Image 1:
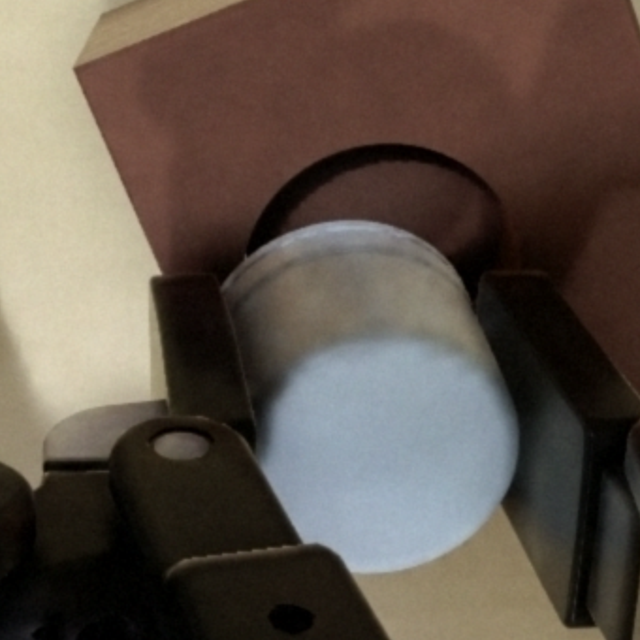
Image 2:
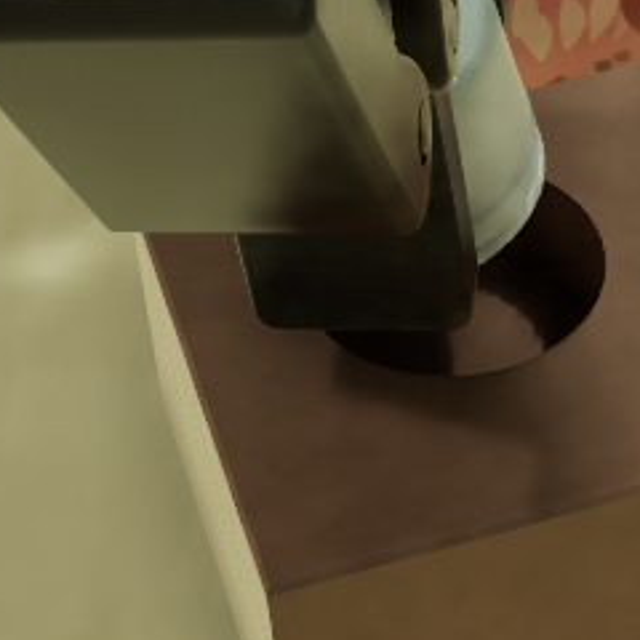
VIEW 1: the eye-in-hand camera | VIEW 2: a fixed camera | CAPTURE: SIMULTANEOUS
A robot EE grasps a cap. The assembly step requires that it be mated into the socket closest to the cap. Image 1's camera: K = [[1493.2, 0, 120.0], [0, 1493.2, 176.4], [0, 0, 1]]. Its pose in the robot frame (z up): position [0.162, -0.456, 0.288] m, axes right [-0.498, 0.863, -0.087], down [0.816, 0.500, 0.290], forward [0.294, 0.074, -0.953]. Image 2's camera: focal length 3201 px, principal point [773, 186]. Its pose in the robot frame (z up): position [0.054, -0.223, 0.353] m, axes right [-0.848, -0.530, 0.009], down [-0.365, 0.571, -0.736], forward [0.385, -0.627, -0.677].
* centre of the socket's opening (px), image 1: [380, 273]
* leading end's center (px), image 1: [335, 340]
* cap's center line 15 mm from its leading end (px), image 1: [359, 409]
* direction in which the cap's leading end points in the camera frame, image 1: [-0.03, -0.39, 0.92]
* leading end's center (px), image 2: [398, 179]
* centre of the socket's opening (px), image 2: [453, 264]
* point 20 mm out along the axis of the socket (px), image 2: [441, 120]
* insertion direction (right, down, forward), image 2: [-0.01, 0.74, 0.68]
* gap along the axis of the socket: 6.9 mm
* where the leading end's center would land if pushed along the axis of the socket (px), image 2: [403, 227]
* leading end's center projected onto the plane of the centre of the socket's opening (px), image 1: [332, 318]

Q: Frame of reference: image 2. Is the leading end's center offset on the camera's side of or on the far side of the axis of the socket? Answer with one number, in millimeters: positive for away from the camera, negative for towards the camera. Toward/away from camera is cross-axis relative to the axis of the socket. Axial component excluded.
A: 6.3

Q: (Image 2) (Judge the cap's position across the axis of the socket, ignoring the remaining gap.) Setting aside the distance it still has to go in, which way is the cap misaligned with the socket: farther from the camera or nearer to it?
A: Farther

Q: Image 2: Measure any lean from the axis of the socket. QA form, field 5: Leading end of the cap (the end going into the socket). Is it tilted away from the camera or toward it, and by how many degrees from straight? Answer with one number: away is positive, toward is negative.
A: 6°

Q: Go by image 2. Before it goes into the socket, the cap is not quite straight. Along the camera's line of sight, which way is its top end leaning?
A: Toward the camera

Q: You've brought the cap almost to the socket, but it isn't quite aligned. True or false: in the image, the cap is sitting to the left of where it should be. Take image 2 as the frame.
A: True

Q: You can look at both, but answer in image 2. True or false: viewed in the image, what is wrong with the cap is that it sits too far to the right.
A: False
